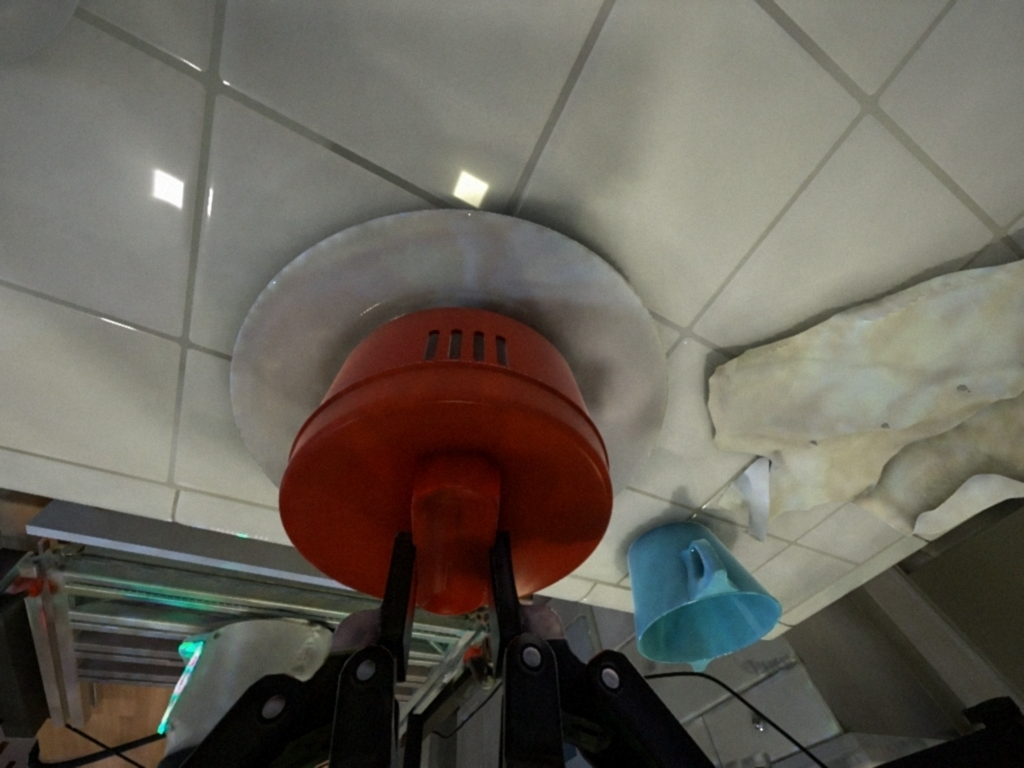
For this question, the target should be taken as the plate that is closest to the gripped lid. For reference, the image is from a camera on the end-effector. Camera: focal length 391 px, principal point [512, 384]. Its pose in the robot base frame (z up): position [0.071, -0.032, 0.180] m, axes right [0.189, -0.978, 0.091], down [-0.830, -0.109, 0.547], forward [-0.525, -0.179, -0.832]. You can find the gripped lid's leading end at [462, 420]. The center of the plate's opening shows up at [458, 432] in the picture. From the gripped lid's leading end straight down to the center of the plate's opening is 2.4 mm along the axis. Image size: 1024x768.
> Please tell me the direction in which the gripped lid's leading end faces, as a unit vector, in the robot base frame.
[0.02, -0.02, -1.00]
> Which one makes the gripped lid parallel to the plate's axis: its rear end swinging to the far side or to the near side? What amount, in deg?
1° to the near side
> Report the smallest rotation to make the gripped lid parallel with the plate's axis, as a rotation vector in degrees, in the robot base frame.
[1, 1, 0]
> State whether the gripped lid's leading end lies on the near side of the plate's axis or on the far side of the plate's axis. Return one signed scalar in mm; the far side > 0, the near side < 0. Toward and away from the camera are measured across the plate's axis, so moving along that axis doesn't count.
-9.8
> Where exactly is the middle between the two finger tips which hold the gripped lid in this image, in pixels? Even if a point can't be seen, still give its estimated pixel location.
[452, 549]
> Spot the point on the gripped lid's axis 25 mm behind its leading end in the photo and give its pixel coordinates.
[460, 456]
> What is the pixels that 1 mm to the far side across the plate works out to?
1.5
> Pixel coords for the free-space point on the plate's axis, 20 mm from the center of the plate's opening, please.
[457, 460]
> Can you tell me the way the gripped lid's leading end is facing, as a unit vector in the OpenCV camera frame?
[-0.07, -0.56, 0.83]
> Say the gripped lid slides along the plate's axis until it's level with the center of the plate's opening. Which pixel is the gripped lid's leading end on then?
[462, 417]
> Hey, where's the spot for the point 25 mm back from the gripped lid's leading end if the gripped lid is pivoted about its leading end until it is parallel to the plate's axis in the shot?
[461, 455]
